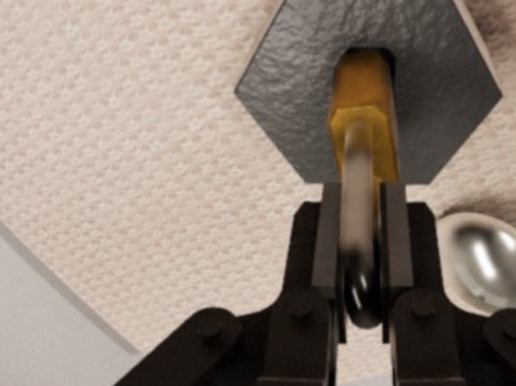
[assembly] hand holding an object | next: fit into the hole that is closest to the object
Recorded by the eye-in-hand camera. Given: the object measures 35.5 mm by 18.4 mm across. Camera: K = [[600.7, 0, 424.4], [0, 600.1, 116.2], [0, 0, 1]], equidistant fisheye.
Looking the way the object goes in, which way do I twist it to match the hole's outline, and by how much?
Clockwise, 9°
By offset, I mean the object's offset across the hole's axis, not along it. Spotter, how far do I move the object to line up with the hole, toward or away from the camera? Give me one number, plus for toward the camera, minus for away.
-1.5 mm
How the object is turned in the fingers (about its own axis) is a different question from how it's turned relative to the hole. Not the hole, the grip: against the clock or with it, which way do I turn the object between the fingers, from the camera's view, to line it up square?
with
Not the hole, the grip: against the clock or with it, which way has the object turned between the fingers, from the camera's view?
against
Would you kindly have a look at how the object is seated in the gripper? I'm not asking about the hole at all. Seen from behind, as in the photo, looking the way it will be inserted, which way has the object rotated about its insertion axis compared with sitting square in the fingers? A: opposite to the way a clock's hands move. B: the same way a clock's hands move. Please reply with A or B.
A
